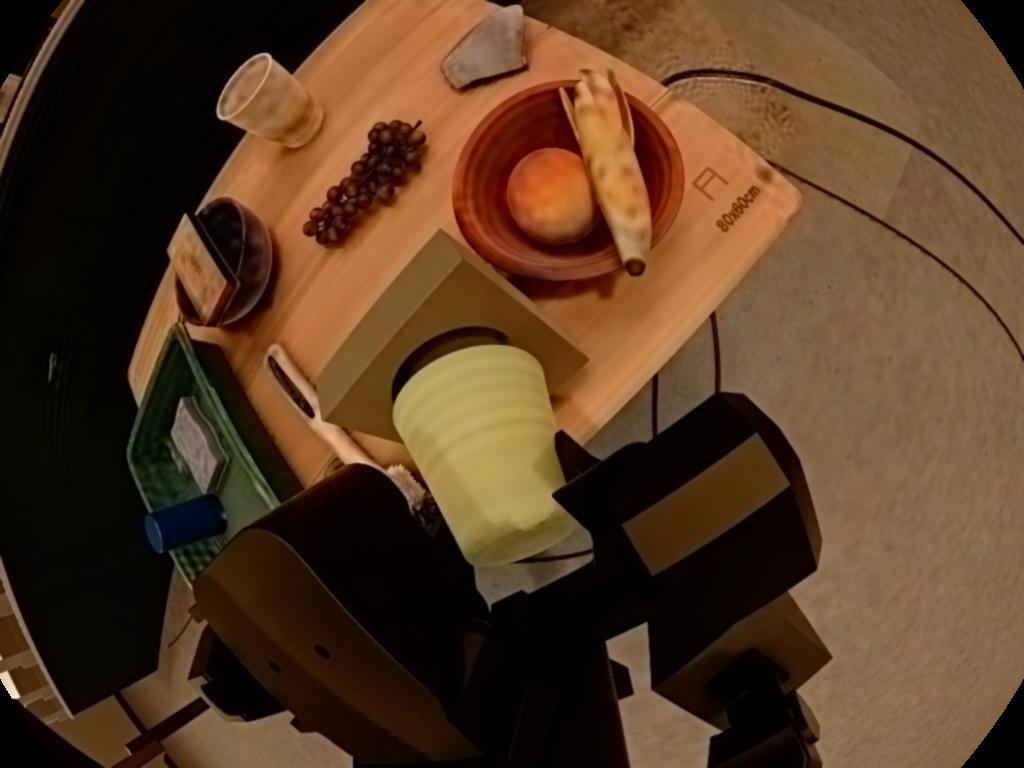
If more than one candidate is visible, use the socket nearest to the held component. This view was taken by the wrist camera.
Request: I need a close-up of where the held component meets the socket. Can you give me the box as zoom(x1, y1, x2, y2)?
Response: zoom(200, 170, 720, 690)
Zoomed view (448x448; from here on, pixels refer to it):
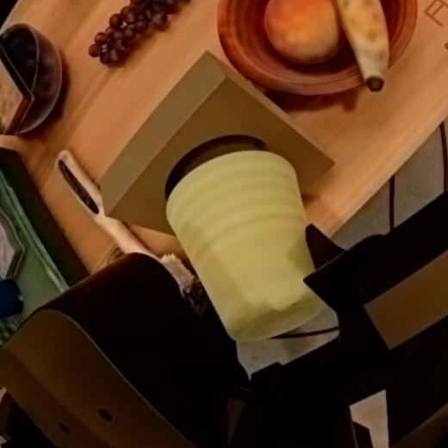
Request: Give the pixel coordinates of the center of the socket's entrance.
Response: [222, 181]
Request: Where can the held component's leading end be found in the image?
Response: [233, 200]
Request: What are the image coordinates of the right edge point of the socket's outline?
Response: [274, 156]
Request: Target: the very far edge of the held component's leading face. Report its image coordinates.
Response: [248, 230]
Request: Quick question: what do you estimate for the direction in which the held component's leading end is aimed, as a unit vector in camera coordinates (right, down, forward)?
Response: [-0.35, -0.73, 0.58]
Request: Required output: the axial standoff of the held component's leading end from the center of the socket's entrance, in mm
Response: 34 mm
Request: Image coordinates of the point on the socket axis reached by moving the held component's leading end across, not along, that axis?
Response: [240, 218]
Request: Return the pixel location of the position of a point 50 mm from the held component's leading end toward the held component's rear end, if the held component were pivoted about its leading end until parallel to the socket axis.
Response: [268, 270]
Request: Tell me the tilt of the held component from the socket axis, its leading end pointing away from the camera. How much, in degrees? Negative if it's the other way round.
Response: -1
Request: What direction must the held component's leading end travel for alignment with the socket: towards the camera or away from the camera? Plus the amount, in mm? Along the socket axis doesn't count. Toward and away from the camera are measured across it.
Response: away, 21 mm
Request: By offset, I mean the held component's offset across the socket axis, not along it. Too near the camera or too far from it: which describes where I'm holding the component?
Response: Too near the camera.
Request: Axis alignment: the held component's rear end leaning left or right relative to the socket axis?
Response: left
